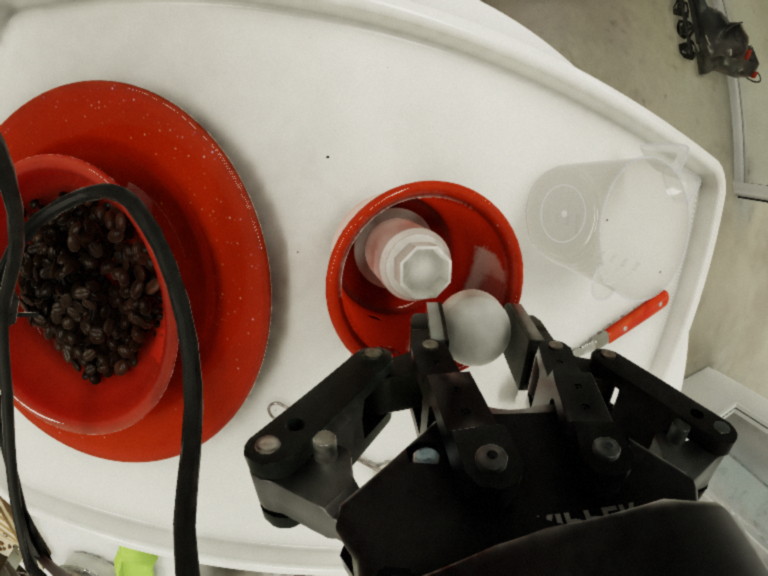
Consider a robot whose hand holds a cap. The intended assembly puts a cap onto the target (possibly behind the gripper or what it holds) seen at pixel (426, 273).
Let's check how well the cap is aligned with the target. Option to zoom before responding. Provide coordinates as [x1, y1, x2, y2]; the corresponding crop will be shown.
[320, 140, 550, 370]
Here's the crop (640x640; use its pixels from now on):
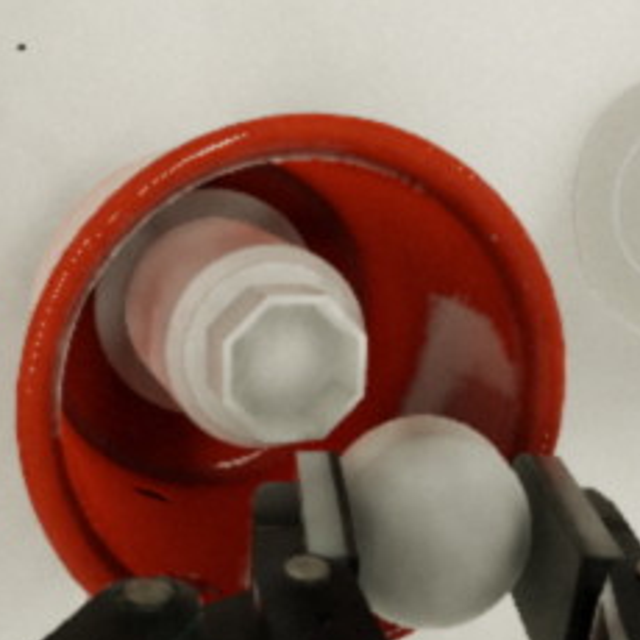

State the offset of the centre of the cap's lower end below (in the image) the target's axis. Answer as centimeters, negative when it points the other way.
2.03

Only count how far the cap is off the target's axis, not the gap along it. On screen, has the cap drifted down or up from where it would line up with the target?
Down

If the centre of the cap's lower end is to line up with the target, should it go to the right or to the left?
Left

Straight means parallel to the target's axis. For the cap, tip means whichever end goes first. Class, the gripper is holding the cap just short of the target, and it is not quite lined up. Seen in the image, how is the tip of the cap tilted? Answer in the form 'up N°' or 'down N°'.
down 9°

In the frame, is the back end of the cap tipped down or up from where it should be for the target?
up

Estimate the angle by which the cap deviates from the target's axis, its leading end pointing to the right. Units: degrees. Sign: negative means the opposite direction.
14

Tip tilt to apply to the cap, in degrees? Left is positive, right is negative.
+14°

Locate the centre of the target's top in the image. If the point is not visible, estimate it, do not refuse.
(297, 370)

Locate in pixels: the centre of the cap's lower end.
(420, 515)

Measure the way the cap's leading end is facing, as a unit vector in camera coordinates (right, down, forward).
[0.05, -0.11, 0.99]

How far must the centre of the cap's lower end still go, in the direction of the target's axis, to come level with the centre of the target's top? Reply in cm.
1.75 cm

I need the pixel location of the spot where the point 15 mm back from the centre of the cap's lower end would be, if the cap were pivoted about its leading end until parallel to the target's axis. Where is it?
(459, 551)

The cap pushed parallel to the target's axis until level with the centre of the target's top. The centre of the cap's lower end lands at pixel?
(380, 480)

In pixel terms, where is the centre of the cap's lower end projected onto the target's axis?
(331, 396)
